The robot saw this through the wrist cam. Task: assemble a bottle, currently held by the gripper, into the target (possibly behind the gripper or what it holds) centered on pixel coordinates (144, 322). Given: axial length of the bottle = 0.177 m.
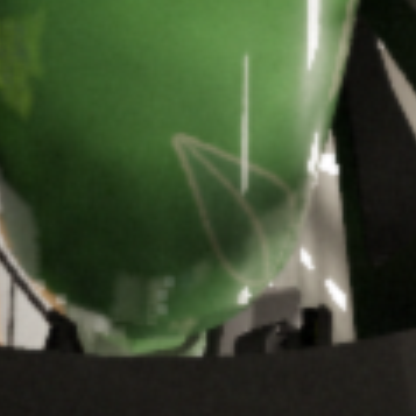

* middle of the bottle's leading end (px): [144, 310]
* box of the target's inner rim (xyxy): [85, 285, 204, 364]
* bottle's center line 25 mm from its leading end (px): [147, 259]
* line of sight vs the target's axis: 37 degrees
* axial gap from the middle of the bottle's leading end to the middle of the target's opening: 5.8 mm
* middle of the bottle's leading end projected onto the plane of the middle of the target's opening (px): [146, 322]
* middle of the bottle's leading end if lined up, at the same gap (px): [143, 310]
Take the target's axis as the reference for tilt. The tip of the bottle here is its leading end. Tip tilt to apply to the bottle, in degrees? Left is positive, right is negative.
-4°
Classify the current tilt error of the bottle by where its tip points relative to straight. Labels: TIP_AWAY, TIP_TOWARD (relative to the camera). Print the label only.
TIP_AWAY
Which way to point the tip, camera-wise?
Toward the camera.
